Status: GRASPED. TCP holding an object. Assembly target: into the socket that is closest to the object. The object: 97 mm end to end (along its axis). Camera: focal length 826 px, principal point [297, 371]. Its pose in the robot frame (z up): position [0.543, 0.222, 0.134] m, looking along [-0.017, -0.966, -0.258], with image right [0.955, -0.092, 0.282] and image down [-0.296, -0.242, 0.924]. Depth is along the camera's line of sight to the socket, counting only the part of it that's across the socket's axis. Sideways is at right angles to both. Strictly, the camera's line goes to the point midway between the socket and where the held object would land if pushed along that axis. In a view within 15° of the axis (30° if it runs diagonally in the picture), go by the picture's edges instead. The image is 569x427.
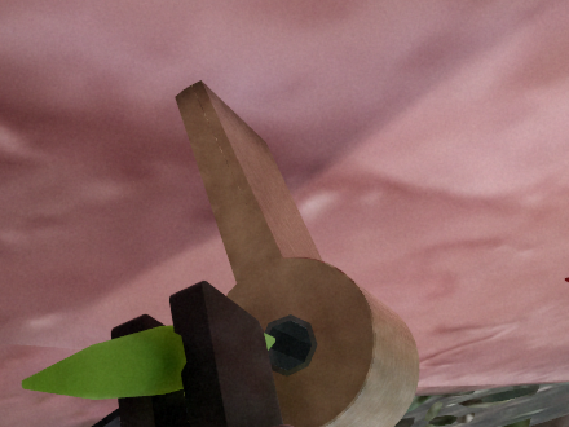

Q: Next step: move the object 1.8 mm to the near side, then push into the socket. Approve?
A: Not yet. Swing the object's tail end 10° toward the top of the picture and 10° to the far side, pivoting on its leading end. Then make that move, and slide it straight in.

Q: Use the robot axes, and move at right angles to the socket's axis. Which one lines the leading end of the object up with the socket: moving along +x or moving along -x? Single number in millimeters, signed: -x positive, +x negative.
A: -1.3

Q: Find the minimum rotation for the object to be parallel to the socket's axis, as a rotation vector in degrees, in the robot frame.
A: [-14, -4, 0]

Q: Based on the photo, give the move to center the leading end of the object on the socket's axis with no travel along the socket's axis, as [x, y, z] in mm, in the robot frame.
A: [1.3, 0.4, 1.1]
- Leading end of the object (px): [273, 340]
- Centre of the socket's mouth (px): [287, 345]
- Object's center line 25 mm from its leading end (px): [235, 347]
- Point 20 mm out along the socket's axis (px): [251, 329]
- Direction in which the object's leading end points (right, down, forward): [0.29, -0.10, 0.95]
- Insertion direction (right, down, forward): [0.38, 0.14, 0.92]
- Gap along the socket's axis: 4.3 mm
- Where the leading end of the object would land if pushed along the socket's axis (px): [281, 343]
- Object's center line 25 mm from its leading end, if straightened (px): [224, 318]
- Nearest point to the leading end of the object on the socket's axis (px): [280, 342]
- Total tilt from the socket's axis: 15°
